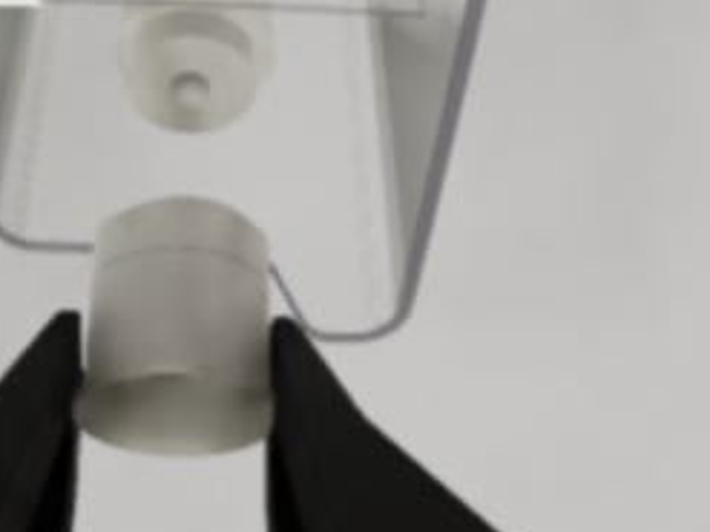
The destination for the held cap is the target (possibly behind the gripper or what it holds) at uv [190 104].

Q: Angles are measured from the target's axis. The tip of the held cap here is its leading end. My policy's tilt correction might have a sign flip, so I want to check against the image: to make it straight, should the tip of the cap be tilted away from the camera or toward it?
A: The tip should be tilted away from the camera.
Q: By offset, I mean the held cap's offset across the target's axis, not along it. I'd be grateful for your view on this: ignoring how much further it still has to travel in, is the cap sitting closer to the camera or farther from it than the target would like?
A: farther
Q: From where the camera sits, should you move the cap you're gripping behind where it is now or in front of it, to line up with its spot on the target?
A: In front
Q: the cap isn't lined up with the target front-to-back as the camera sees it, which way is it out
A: back, away from the camera
